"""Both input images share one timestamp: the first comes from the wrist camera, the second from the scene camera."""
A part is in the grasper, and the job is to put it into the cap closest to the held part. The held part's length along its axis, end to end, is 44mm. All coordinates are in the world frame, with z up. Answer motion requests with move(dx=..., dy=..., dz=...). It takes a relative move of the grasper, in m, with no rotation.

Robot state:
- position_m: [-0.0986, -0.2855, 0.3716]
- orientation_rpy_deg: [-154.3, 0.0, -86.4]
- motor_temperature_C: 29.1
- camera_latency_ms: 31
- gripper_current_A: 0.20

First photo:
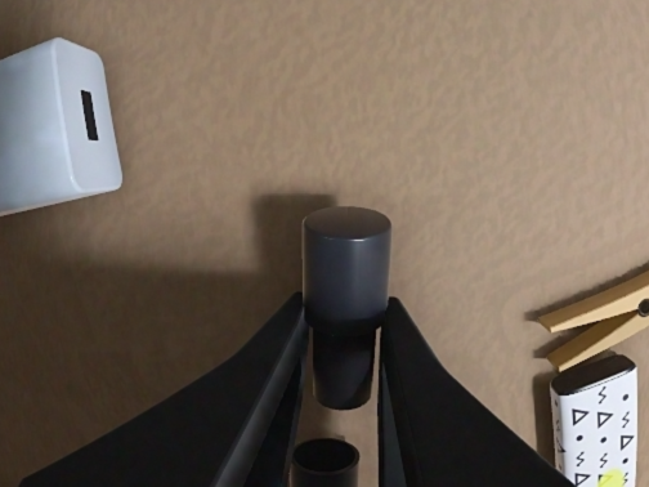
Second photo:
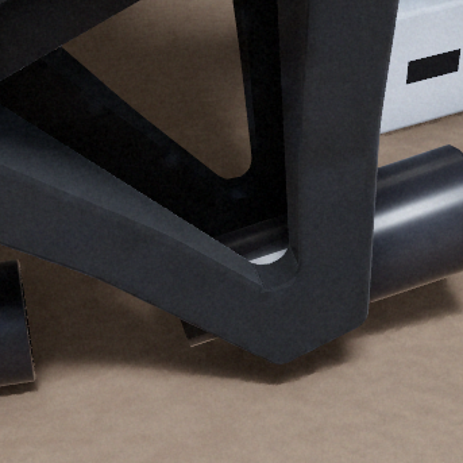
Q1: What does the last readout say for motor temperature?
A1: 29.1 C
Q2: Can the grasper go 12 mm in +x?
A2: move(dx=0.0120, dy=0.0000, dz=0.0000)
